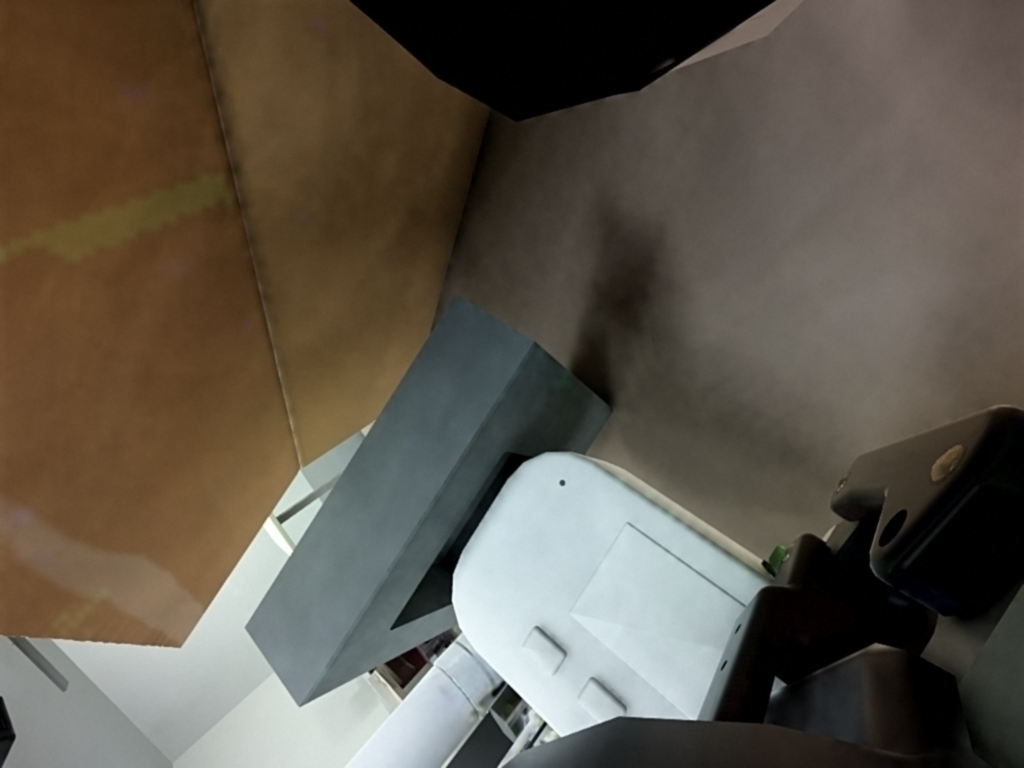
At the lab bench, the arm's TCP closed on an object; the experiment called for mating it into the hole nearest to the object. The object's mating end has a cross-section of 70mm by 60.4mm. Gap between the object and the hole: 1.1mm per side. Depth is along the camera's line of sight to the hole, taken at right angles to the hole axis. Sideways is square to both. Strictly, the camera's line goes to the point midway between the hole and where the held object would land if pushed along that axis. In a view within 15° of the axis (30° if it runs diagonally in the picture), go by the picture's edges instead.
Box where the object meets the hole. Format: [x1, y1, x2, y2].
[360, 198, 930, 768]
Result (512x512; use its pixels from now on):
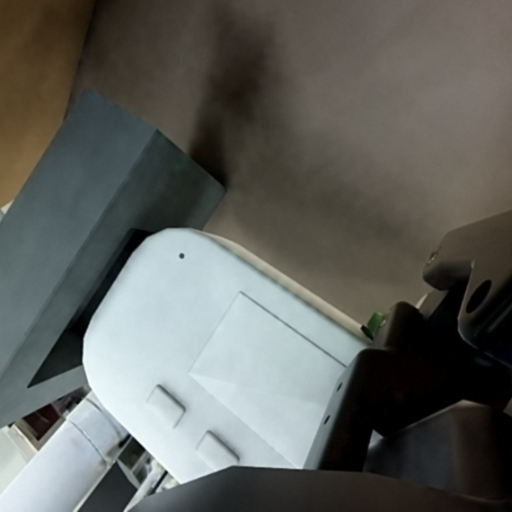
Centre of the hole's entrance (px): x=113, y=302
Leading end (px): x=140, y=281
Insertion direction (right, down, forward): [-0.75, -0.50, 0.44]
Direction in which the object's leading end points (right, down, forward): [-0.76, -0.49, 0.43]
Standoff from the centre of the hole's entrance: 5.2 mm
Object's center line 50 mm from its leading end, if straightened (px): x=240, y=363
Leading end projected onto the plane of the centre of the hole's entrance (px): x=131, y=274
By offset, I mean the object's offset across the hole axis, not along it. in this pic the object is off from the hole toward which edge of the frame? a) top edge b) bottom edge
a
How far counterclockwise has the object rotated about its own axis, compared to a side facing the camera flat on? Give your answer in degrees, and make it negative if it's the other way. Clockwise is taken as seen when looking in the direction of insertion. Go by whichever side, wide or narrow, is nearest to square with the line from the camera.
15
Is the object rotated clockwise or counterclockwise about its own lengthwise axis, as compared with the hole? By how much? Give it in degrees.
0°
